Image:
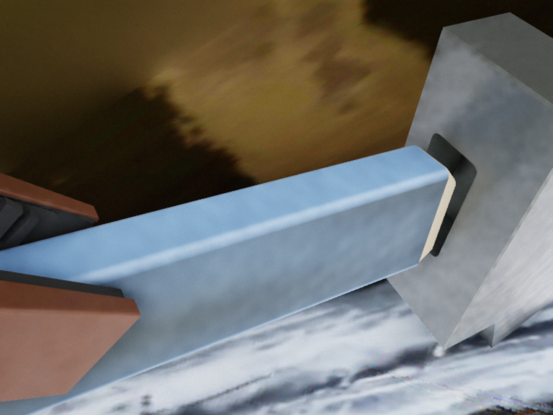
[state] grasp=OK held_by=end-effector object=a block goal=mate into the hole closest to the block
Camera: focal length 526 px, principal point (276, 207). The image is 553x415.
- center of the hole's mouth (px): (435, 198)
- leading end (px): (426, 204)
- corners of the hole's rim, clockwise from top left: (434, 129), (479, 169), (436, 259), (401, 221)
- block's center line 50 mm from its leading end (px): (289, 248)
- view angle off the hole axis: 52 degrees
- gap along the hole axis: 2 mm
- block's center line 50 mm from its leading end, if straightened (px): (287, 257)
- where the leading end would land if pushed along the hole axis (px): (432, 201)
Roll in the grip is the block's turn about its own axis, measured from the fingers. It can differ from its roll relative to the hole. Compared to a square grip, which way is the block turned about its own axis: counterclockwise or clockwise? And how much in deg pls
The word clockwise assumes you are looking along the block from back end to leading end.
counterclockwise, 9 degrees
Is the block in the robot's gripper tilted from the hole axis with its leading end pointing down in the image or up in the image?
down
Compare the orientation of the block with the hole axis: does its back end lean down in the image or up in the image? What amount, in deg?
up, 2 degrees
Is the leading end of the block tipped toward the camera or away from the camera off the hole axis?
away
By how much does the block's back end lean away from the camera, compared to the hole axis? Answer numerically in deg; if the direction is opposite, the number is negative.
-4
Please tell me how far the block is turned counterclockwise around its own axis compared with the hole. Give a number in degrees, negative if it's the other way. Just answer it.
7
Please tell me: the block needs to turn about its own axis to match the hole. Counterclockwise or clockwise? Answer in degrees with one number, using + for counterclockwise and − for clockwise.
-7
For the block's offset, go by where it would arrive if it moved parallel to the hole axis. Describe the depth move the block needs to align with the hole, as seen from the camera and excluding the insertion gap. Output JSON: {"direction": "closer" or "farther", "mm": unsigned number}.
{"direction": "closer", "mm": 2}
